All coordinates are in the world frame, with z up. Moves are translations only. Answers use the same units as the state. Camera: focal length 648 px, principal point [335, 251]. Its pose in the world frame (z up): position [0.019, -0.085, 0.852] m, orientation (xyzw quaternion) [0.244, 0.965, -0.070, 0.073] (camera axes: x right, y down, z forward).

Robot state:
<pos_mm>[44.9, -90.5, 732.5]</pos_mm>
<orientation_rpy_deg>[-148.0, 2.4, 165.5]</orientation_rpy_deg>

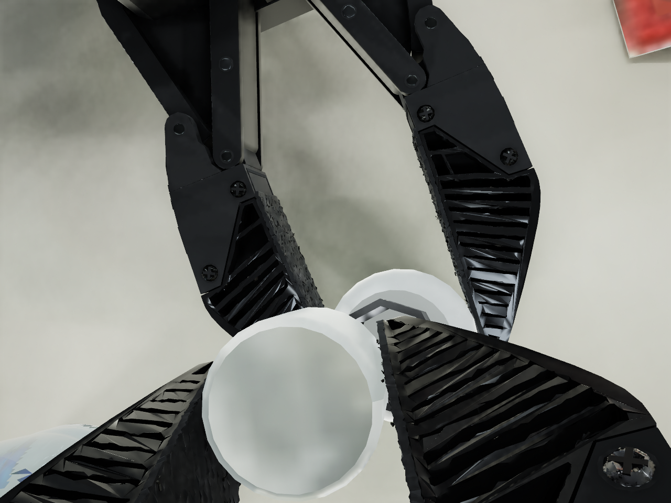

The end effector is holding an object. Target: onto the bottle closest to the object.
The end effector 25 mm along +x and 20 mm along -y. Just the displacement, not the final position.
[25.0, -20.0, 0.0]

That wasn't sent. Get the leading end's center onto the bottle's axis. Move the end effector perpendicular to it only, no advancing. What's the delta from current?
[-12.5, 1.6, 0.0]
